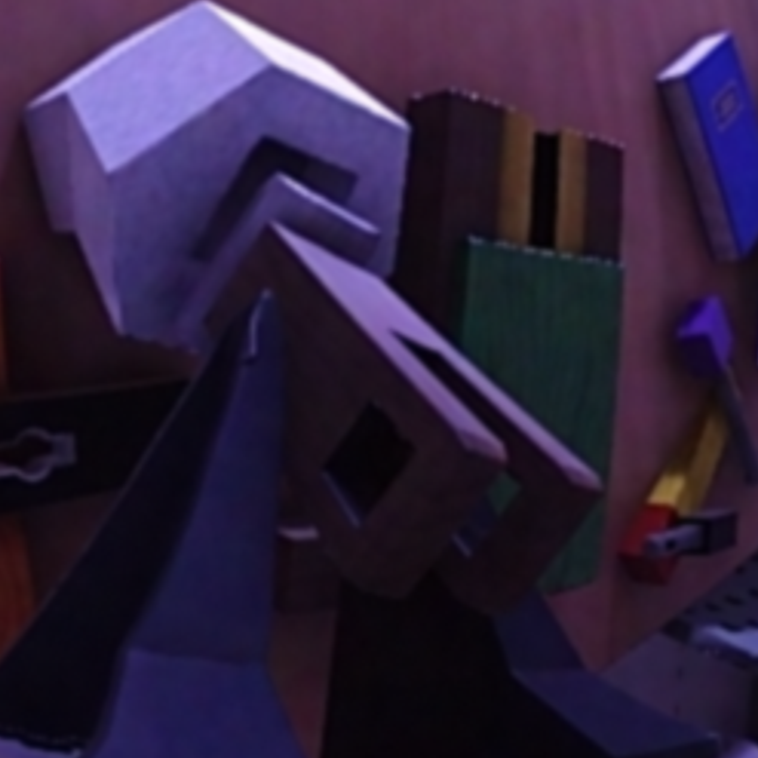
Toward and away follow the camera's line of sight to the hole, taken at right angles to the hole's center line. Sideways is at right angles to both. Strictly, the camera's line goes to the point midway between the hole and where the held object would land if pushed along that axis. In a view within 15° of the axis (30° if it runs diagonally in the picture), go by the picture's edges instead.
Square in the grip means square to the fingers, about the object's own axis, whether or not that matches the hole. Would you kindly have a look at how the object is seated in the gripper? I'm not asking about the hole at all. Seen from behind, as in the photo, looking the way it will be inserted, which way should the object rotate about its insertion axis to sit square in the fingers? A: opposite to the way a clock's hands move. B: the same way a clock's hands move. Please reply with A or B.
A

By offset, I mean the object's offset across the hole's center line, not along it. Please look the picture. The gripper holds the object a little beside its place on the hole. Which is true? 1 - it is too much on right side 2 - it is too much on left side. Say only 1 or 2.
2

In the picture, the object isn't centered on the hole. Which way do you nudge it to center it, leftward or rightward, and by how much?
Rightward, 4.3 mm

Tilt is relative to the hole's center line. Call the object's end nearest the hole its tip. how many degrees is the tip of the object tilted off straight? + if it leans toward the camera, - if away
-12.7°

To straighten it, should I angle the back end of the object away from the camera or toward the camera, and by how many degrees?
Away from the camera, 12.7 degrees

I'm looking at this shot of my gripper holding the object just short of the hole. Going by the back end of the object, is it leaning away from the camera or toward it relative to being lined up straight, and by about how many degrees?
Toward the camera, 12.7°

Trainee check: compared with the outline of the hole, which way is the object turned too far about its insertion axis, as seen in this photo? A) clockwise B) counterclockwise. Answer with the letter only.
A

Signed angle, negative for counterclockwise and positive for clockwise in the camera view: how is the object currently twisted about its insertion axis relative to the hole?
5.9°
